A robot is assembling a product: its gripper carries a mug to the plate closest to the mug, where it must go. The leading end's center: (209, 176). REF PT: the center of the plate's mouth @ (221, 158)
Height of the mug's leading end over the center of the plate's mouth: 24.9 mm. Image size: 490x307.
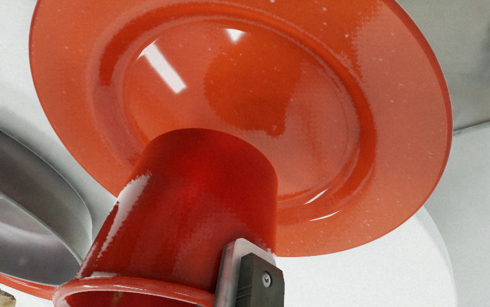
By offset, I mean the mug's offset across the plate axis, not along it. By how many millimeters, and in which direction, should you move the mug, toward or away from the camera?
10.9 mm away from the camera
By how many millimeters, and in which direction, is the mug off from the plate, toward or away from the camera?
10.9 mm toward the camera
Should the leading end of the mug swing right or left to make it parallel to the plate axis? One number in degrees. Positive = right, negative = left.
+6
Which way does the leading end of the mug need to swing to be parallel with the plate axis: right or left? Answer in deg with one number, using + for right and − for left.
+6
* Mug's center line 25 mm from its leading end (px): (199, 212)
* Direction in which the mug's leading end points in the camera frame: [0.13, -0.72, 0.68]
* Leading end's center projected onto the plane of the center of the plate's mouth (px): (221, 146)
